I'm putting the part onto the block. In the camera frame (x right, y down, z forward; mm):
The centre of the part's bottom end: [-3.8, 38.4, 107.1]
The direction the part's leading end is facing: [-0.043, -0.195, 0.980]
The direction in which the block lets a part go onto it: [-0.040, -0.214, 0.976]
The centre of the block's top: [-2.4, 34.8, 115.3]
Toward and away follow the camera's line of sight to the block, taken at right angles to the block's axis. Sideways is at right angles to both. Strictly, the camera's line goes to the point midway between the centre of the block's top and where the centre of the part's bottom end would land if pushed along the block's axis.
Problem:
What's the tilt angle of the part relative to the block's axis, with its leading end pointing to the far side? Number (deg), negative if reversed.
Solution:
1

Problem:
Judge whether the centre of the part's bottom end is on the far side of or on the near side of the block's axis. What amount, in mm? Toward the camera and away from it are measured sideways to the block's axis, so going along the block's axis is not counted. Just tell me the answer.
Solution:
far side, 2 mm

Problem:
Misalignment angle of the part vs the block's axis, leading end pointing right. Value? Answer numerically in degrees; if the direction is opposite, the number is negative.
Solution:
0

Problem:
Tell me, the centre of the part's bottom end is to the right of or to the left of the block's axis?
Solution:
left
